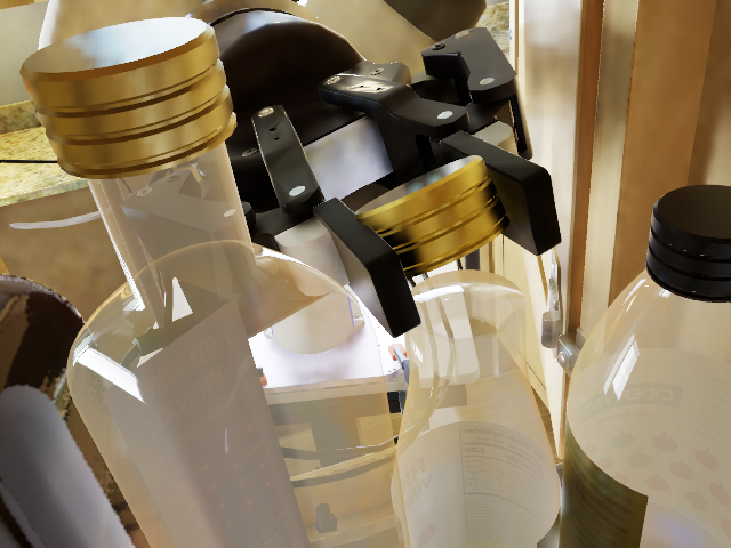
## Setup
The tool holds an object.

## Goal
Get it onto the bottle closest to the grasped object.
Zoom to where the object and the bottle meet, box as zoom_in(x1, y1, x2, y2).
zoom_in(280, 150, 600, 470)
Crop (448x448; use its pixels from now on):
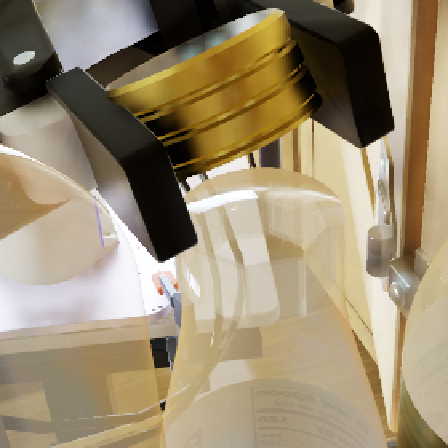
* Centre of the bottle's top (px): [257, 216]
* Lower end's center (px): [231, 139]
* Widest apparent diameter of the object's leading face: 196 px
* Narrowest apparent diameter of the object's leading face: 39 px
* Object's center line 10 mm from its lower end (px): [207, 88]
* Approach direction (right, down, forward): [0.13, 0.82, 0.56]
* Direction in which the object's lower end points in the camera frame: [0.43, 0.88, 0.18]
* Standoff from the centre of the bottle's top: 18.9 mm
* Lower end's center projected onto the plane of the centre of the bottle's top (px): [237, 224]
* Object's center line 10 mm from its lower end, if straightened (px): [227, 90]
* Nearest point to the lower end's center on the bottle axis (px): [252, 131]
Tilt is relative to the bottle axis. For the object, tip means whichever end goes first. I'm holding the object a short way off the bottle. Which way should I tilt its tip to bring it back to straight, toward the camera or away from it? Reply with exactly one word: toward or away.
away
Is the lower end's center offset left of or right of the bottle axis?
Left
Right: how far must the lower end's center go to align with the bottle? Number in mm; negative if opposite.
3.8
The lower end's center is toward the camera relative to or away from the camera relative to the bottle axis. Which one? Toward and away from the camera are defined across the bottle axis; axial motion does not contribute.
Toward
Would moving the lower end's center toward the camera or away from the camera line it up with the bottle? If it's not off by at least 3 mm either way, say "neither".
neither
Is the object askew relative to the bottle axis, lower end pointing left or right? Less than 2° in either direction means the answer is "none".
Right
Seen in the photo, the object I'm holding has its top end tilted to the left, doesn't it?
Yes
